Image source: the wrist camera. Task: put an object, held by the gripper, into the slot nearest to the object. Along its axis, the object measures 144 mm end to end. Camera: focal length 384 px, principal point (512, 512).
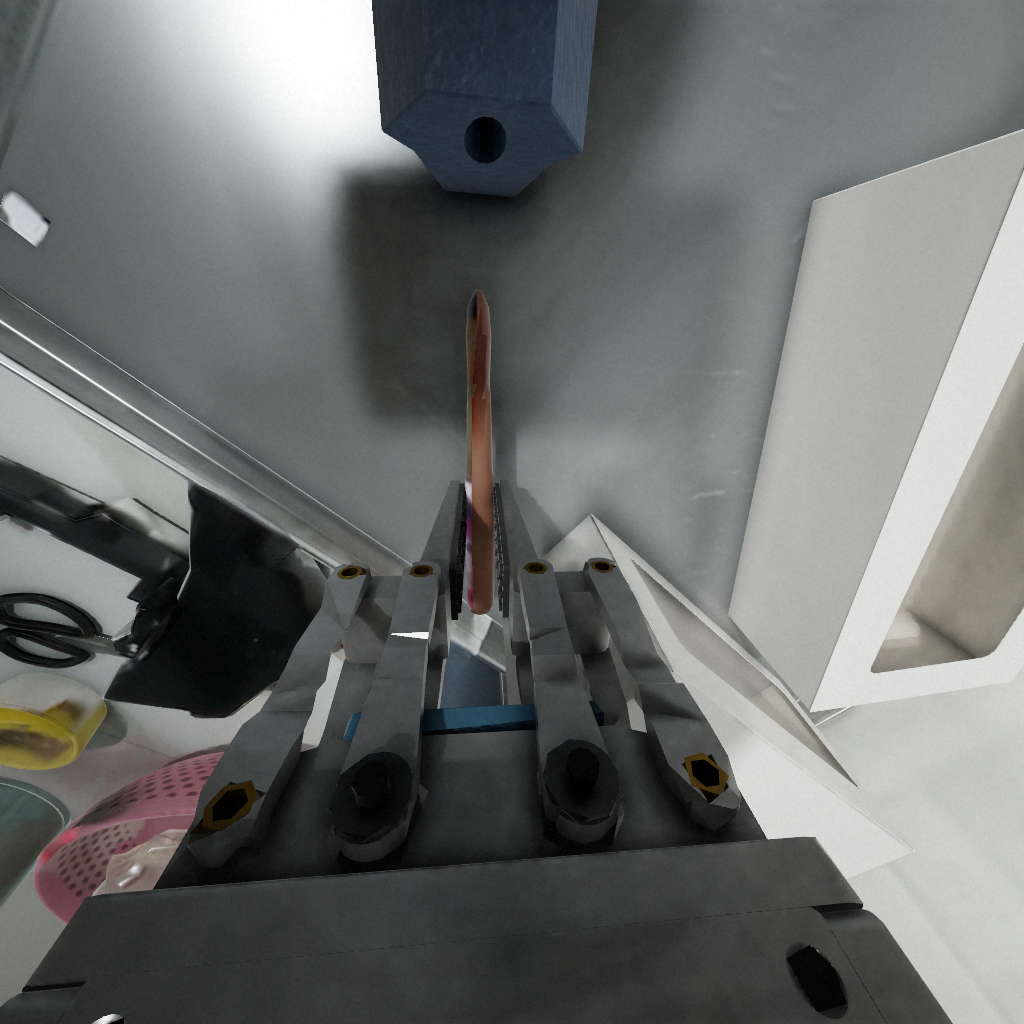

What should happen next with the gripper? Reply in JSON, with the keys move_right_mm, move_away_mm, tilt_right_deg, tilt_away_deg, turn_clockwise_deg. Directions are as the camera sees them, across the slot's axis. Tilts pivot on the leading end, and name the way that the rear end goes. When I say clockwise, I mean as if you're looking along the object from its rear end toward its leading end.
{"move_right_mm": 1.9, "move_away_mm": -11.6, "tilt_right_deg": -1, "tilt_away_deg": 4, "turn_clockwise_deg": 0}
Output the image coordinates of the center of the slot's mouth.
(485, 143)
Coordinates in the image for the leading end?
(477, 292)
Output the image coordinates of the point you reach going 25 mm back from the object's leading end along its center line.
(478, 364)
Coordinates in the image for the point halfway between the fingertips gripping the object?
(479, 504)
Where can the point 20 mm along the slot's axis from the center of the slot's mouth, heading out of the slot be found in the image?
(484, 224)
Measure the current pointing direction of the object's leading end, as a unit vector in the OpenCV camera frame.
[0.02, -0.92, -0.40]
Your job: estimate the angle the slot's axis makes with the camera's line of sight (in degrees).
73
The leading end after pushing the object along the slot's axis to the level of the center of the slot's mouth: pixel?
(478, 156)
